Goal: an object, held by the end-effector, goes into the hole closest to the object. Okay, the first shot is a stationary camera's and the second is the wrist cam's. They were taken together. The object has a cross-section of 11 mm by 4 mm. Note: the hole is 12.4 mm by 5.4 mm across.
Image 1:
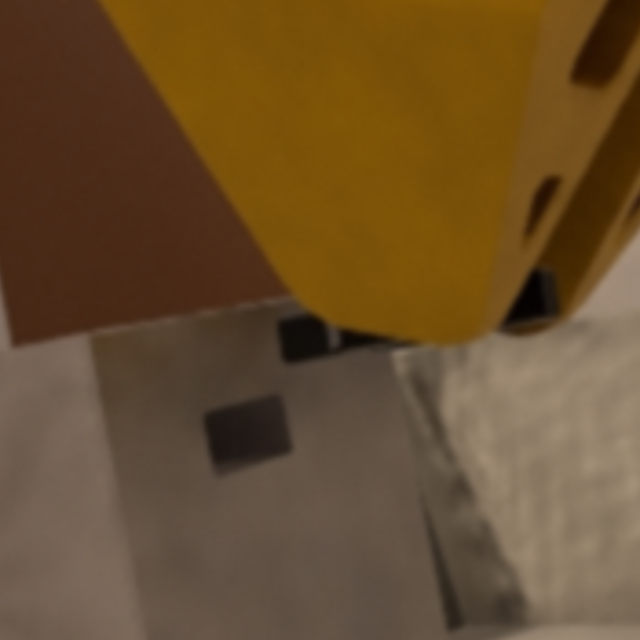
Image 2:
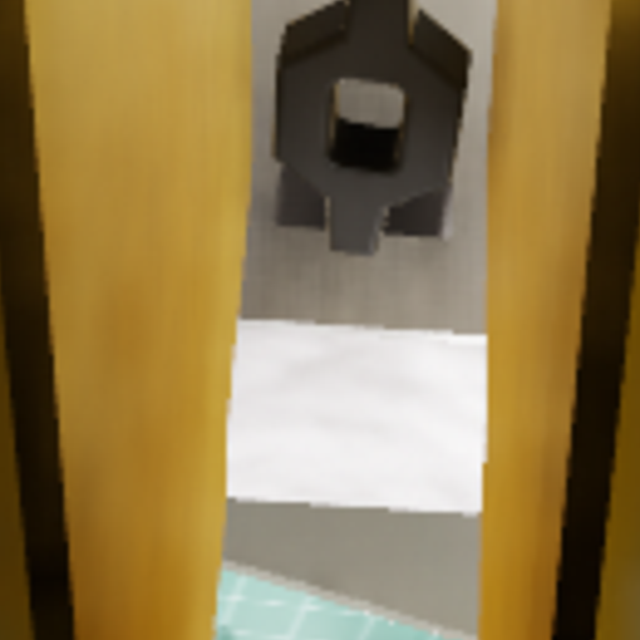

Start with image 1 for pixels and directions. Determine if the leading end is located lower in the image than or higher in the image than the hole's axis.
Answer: higher

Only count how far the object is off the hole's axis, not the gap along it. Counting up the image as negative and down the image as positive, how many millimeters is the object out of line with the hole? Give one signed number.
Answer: -7.1 mm

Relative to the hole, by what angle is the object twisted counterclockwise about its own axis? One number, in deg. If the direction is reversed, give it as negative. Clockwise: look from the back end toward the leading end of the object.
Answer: -6.5

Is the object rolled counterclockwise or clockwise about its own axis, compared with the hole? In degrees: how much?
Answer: clockwise, 6.5°
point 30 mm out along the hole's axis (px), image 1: (573, 380)
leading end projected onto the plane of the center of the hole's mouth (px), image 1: (238, 351)
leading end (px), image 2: (355, 233)
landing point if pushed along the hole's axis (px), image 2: (349, 282)

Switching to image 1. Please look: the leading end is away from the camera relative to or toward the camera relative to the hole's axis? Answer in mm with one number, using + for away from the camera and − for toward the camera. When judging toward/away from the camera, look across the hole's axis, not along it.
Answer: 0.5
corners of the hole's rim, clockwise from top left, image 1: (202, 413), (281, 392), (293, 452), (214, 478)
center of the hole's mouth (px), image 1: (249, 433)
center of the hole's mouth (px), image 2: (364, 202)
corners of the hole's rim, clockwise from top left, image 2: (277, 166), (452, 179), (453, 239), (272, 225)
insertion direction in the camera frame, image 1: [-0.86, 0.19, 0.47]
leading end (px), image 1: (288, 341)

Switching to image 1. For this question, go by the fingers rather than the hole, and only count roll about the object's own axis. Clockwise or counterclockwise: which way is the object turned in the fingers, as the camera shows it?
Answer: clockwise

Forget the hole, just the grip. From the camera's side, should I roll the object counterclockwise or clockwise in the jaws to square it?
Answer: counterclockwise
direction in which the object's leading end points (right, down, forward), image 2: [-0.09, 0.72, 0.69]
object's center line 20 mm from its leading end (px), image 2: (380, 5)
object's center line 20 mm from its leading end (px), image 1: (503, 301)
